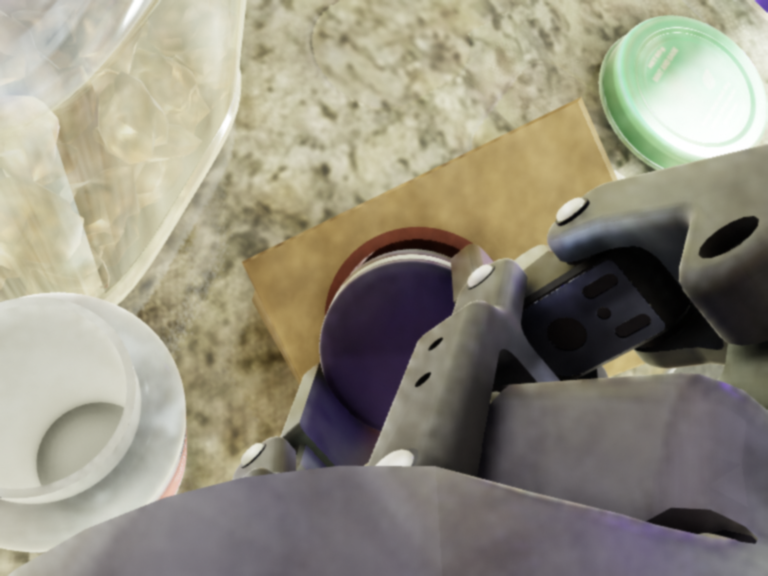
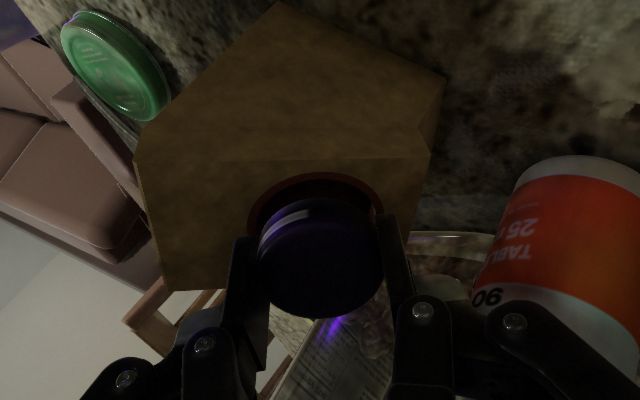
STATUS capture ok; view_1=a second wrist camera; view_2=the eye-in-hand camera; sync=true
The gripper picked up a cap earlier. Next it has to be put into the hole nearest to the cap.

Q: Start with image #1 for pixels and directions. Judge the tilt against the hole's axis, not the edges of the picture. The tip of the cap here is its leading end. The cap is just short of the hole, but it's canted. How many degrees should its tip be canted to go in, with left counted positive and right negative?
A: -8°
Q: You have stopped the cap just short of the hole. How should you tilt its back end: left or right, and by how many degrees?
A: Left, 8°
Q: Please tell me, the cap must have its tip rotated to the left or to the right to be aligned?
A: To the right.
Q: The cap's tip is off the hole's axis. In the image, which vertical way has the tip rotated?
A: Up
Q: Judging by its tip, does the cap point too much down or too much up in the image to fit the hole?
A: up
